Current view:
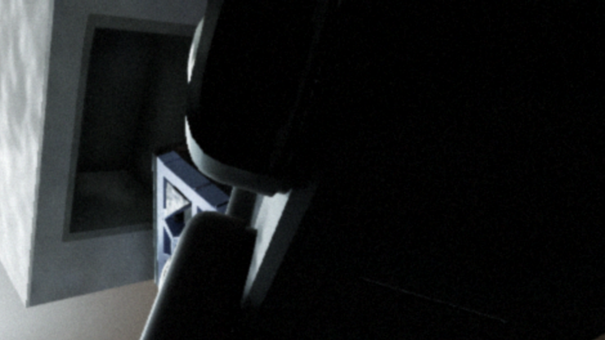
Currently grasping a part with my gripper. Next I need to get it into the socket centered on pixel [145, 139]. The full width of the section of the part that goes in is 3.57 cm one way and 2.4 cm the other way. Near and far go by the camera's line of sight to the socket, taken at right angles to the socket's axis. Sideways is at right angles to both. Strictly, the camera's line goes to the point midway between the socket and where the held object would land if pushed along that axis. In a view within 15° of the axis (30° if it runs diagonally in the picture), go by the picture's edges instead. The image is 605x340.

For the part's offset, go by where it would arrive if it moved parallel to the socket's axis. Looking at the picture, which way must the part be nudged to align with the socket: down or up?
Up
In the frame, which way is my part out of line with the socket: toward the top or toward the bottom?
bottom
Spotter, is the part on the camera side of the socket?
No
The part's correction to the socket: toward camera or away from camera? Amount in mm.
Toward camera, 21.2 mm.
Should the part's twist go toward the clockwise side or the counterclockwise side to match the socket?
clockwise
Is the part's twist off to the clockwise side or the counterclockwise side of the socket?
counterclockwise
